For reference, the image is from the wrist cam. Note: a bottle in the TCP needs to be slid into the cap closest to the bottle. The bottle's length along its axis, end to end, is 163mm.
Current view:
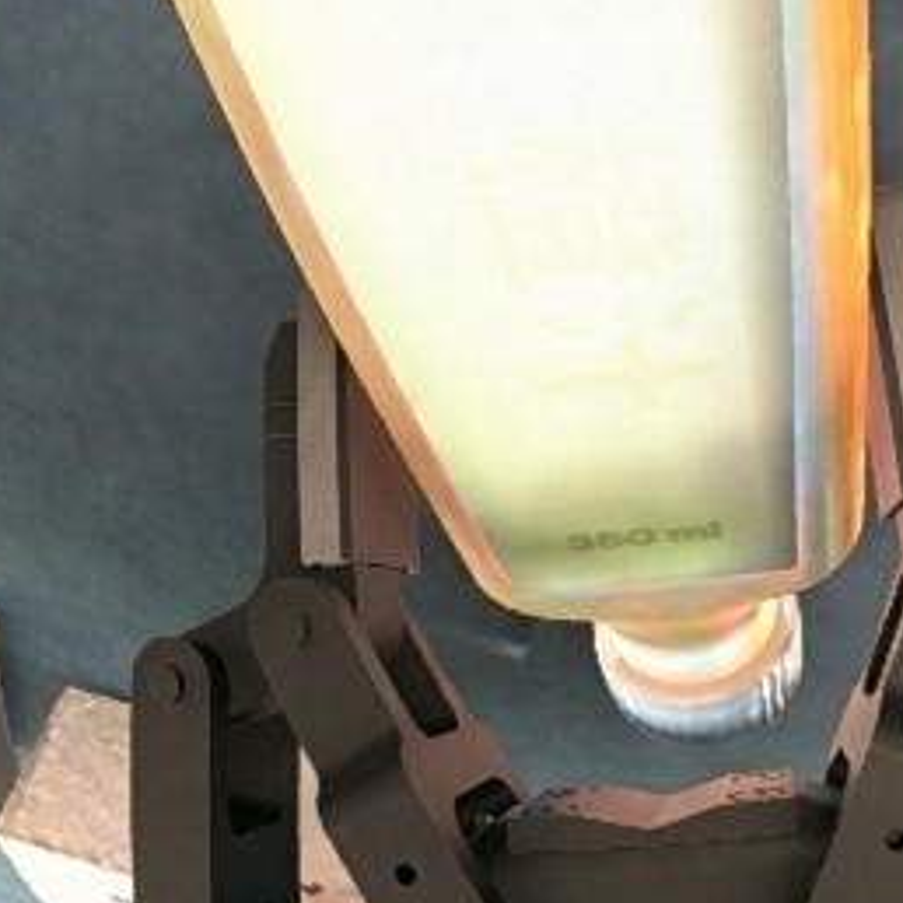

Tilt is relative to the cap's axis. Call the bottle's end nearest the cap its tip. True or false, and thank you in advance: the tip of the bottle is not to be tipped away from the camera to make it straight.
True
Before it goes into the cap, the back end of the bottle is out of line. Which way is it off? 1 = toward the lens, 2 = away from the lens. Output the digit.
1
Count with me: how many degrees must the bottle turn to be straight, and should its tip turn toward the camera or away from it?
12 degrees, toward the camera.
